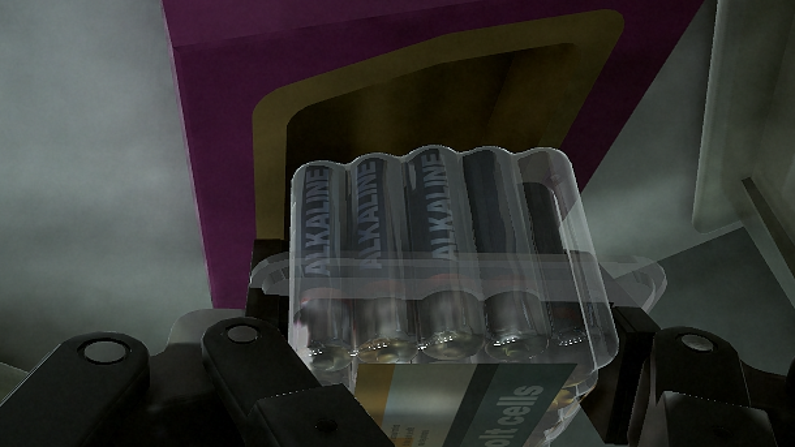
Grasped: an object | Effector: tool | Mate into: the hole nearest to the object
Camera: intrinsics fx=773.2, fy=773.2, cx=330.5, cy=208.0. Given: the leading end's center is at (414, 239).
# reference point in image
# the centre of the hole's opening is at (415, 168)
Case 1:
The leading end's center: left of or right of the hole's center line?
left
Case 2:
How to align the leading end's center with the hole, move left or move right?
right
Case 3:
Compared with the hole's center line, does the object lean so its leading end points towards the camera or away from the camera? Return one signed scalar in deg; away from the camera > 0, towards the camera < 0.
11
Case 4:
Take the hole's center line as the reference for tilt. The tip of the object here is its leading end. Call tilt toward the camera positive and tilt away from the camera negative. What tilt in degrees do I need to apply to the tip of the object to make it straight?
+11°
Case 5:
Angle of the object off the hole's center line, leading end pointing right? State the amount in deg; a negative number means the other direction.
12
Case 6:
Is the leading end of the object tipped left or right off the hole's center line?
right
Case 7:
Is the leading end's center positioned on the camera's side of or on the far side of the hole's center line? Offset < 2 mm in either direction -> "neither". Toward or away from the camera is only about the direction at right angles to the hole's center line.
far side
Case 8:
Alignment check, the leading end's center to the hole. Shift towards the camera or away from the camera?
towards
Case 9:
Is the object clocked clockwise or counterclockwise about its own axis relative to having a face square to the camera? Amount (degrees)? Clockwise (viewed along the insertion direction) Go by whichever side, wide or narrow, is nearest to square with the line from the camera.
clockwise, 10°
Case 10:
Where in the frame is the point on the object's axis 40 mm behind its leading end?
(430, 409)
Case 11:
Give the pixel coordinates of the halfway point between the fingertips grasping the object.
(414, 282)
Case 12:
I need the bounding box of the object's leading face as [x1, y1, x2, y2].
[292, 141, 562, 313]
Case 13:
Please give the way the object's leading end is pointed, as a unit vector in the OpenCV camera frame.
[-0.01, -0.79, 0.61]
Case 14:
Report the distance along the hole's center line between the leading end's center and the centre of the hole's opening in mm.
13.1 mm
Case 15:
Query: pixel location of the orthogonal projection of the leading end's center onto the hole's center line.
(434, 218)
